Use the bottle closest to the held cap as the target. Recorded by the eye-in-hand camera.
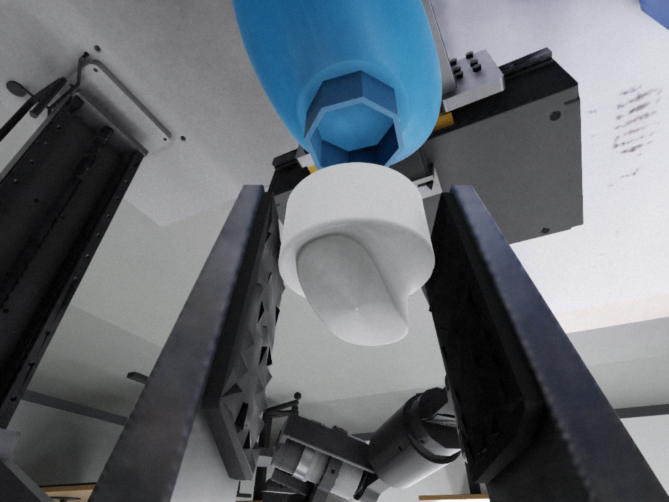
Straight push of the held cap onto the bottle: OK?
No. Shift the held cap 3.0 mm closer to the camera. Then push it straight on.
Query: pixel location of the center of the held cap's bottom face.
[354, 215]
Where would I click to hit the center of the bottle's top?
[354, 143]
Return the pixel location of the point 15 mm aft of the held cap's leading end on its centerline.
[355, 268]
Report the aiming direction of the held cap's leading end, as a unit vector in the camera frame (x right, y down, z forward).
[0.01, -0.81, 0.59]
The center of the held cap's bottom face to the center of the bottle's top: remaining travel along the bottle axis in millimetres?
22.8 mm
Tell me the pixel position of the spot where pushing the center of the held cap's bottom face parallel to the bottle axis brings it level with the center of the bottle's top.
[352, 153]
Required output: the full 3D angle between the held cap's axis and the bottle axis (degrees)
2
